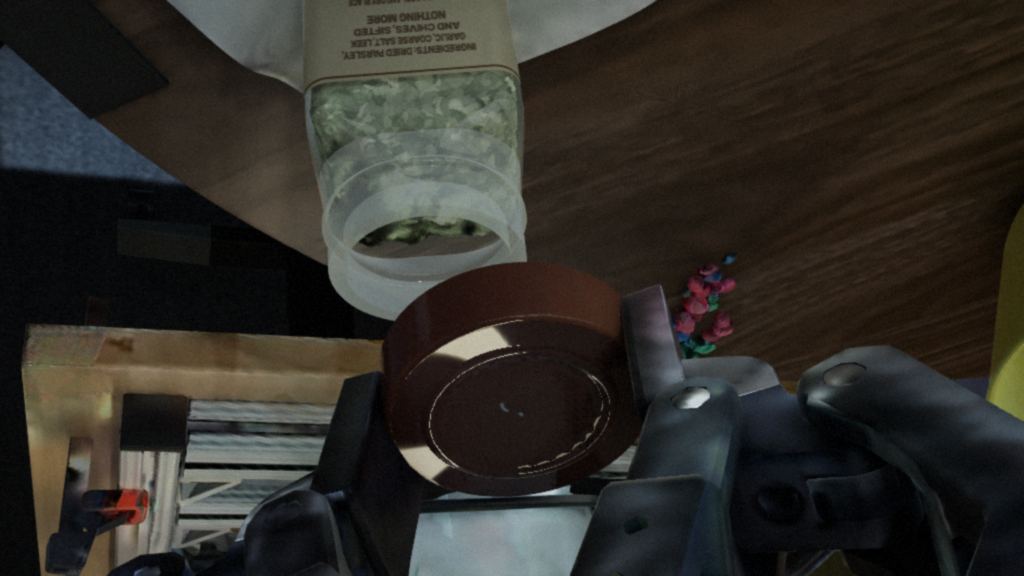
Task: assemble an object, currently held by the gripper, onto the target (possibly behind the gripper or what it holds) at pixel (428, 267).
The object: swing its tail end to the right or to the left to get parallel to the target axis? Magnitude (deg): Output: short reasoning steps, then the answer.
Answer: Leading end at (511, 359)
10 mm back along its center line: (519, 404)
If it were straight, that would be at (518, 411)
The difference has a component of 1.5 px to the right
At about 6.1 px/mm, that's 1.5 / 6.1 = 0.2 mm
Its tail end leans asin(0.2 / 10) = 1° that way, so its leading end points to the left
So: 1° left
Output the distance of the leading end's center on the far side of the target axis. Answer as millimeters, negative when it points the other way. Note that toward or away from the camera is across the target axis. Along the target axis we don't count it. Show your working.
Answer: Leading end at (511, 359), target at (428, 267)
Gap along the axis ≈ 28.2 mm
Pushed straight on, it lands at (494, 228)
Its miss has a component of 32.0 px nearer to the camera
Scale that way ≈ 3.2 px/mm
Offset = 32.0 / 3.2 = 10.0 mm
So: -10.0
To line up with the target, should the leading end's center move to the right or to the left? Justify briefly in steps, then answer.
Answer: Leading end at (511, 359), target at (428, 267)
Gap along the axis ≈ 28.2 mm
Pushed straight on, it lands at (494, 228)
Its miss has a component of 69.7 px to the right
Scale that way ≈ 5.37 px/mm
Offset = 69.7 / 5.37 = 13.0 mm
So: left
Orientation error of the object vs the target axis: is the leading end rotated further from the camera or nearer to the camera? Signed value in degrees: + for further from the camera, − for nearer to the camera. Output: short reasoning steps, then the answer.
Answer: If it were straight, the object would be seen about 59° from end-on
It's seen about 47° from end-on
Its tail end leans 59 - 47 = 12° nearer to the camera, so its leading end points further from the camera
So: 12
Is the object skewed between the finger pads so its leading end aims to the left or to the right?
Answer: left
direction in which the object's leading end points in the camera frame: [-0.13, -0.68, 0.73]
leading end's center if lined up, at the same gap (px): (440, 397)
